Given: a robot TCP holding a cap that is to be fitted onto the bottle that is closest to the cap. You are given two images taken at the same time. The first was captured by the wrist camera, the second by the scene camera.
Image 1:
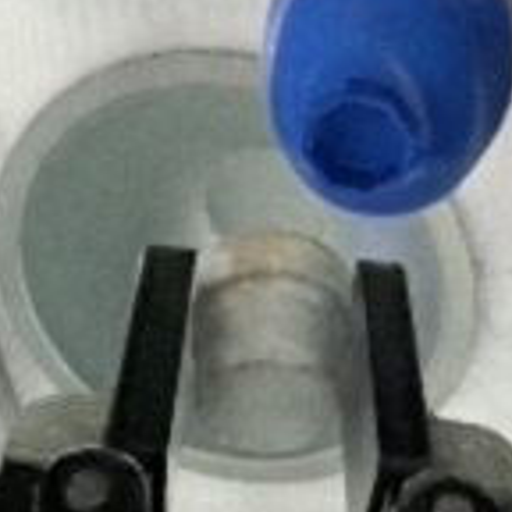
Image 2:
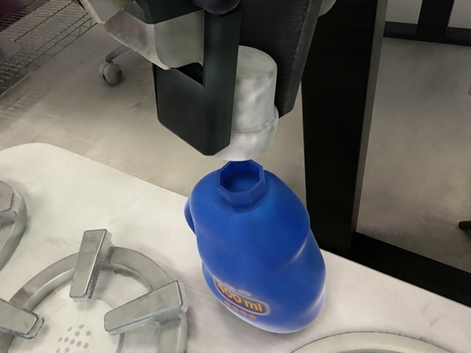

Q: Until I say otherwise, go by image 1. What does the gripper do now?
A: Swing the cap's back end 14 degrees left and 5 degrees to the near side, pivoting on its leading end. Shift the cap 3.9 mm right and 11.8 mm to the near side. Then slide it straight on.
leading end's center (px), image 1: (270, 292)
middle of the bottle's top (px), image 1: (357, 147)
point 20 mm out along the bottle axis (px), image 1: (337, 199)
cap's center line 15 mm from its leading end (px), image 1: (267, 364)
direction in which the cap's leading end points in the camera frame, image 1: [0.07, -0.70, 0.71]
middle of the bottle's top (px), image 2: (239, 175)
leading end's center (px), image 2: (232, 134)
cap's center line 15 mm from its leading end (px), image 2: (236, 90)
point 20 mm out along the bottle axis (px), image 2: (230, 139)
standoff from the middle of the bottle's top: 32.9 mm
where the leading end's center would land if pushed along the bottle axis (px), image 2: (248, 199)
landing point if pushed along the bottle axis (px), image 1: (313, 195)
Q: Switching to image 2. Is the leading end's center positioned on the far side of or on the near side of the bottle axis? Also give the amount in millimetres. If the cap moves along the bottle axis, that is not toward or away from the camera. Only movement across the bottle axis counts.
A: 12.3 mm to the near side
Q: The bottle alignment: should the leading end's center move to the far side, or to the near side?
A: far side
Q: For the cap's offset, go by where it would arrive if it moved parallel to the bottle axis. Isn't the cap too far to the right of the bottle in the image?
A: Yes
